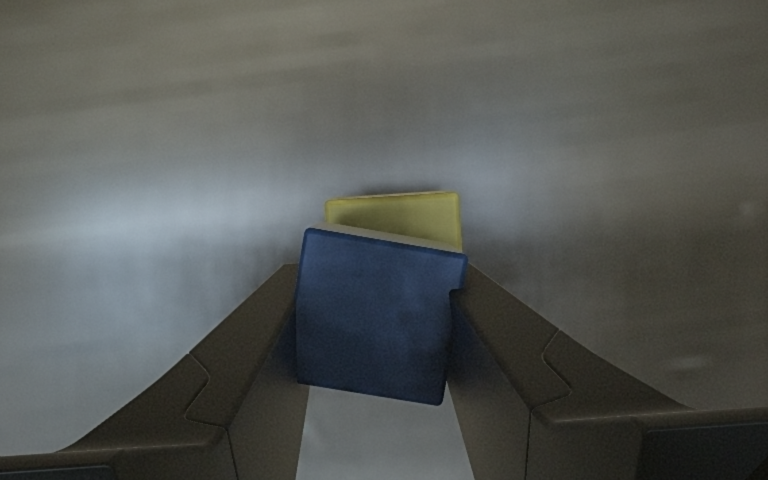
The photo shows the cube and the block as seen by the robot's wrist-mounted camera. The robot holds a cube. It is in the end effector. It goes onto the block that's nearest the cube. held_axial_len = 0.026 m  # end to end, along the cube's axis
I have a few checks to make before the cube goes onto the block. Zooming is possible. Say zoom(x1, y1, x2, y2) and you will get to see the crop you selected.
zoom(200, 90, 520, 410)
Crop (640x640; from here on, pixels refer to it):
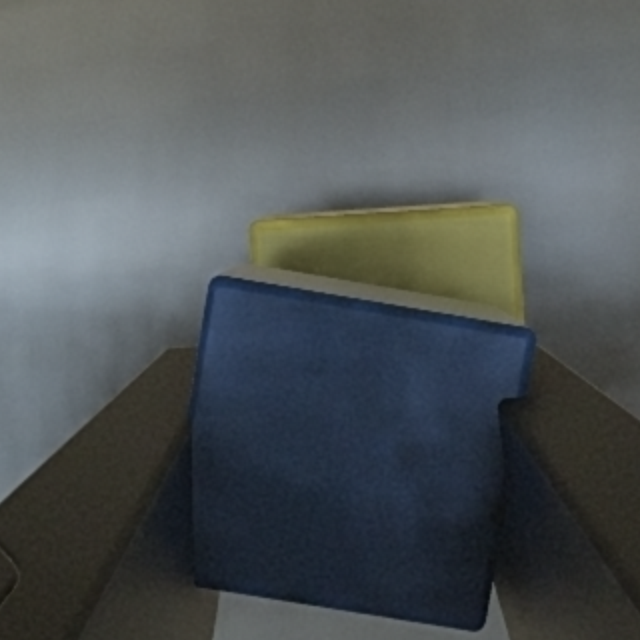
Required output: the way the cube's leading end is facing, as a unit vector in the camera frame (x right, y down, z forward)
[-0.02, -0.07, 1.00]
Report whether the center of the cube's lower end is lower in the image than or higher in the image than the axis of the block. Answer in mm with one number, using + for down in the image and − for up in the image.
5.0
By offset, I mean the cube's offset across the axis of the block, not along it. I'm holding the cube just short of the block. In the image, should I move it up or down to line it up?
up
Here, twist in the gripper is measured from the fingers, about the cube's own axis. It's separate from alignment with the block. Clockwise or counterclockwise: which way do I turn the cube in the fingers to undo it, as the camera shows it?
counterclockwise
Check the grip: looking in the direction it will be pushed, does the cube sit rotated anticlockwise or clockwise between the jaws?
It sits rotated clockwise between the jaws.
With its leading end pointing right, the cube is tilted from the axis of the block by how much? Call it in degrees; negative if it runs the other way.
0
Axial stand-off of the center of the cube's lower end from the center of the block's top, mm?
Unclear from nearly end-on: roughly 3 to 18 mm. A look from the side would settle it.
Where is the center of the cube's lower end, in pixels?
x=346, y=407
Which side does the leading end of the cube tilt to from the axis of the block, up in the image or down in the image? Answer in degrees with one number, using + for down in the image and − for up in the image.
1
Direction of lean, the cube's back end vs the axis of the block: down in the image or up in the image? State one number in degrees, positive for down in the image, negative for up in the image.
-1
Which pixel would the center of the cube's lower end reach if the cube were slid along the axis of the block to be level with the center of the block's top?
x=346, y=396
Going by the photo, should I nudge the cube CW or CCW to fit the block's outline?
Nudge it 13° CCW.
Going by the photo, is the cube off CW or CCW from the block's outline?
It's off 13° CW.
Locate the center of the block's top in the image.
x=392, y=346
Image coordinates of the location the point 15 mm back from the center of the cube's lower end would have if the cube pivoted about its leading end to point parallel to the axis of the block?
x=346, y=436
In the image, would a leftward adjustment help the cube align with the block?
No
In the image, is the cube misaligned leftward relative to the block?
Yes
